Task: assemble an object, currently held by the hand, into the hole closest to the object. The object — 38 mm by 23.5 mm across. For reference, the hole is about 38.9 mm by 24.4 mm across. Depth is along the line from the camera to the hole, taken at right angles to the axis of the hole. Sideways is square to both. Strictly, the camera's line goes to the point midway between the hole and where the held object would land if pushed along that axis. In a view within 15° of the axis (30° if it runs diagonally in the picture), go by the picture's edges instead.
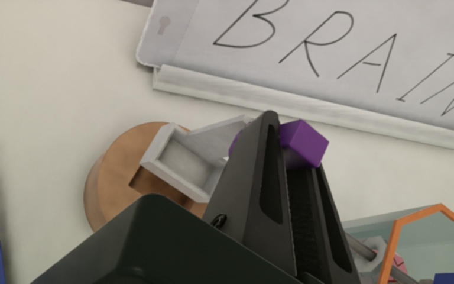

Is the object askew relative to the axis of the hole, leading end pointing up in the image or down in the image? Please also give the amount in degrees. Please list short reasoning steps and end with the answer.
Leading end at [179, 164]
50 mm back along its center line: [226, 157]
If it were straight, that would be at [223, 137]
The difference has a component of 18.1 px down in the image
At about 2.34 px/mm, that's 18.1 / 2.34 = 7.7 mm
Its rear end leans asin(7.7 / 50) = 9° that way, so its leading end points up in the image
Answer: up, 9°

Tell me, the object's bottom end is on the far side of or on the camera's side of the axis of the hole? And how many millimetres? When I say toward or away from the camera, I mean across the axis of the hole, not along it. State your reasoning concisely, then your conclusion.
Leading end at [179, 164], hole at [166, 186]
Gap along the axis ≈ 32.4 mm
Pushed straight in, it lands at [158, 177]
Its miss has a component of 2.5 px towards the camera
Scale that way ≈ 1.61 px/mm
Offset = 2.5 / 1.61 = 1.6 mm
Answer: camera's side, 1.6 mm

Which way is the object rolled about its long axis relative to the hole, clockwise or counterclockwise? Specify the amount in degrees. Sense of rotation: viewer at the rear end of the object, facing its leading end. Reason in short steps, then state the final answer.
Across its leading end, its midline runs from [168, 183] to [190, 146]
Matched to the hole, that would run from [168, 183] to [190, 147]
So it's rolled about 2° counterclockwise
Answer: counterclockwise, 2°
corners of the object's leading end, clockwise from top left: [161, 126], [217, 166], [197, 202], [138, 163]
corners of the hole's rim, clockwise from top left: [149, 150], [202, 187], [184, 221], [127, 185]
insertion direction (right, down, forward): [-0.46, 0.27, 0.84]
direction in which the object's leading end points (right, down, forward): [-0.49, 0.11, 0.87]
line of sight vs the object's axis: 24°
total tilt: 10°
